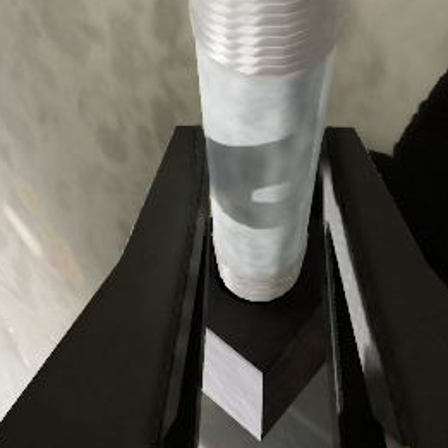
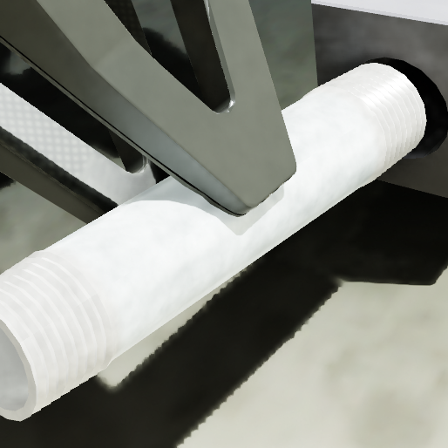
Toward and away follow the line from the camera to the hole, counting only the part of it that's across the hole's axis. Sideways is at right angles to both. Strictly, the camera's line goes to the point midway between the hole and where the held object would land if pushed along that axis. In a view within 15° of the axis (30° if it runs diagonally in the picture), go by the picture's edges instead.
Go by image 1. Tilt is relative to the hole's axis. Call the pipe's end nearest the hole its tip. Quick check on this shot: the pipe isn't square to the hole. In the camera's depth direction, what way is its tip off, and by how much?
Away from the camera, 6°

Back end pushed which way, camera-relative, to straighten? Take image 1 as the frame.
Away from the camera.

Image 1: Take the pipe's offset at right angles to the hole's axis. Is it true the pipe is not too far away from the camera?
Yes

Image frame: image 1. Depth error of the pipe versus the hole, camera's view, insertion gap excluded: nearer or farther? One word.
nearer
